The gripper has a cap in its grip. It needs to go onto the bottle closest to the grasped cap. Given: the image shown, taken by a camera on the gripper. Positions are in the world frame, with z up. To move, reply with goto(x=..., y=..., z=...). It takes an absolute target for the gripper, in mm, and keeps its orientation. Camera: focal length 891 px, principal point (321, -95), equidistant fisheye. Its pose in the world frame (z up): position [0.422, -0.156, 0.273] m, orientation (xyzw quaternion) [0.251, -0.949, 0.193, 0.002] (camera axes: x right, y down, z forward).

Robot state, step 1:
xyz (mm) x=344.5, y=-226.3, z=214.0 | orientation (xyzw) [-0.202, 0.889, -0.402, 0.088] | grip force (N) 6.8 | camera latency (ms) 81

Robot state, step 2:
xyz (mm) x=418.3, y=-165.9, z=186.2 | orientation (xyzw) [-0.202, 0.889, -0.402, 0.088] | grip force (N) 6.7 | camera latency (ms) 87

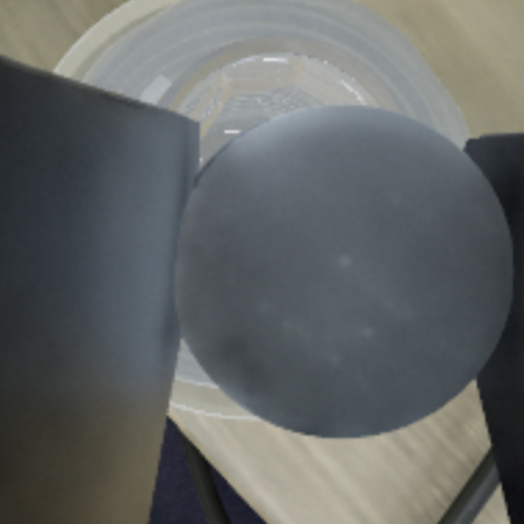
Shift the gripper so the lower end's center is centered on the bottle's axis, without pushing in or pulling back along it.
goto(x=426.4, y=-173.2, z=186.2)
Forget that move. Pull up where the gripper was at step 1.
x=344.5, y=-226.3, z=214.0
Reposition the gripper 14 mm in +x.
goto(x=432.3, y=-165.9, z=186.2)
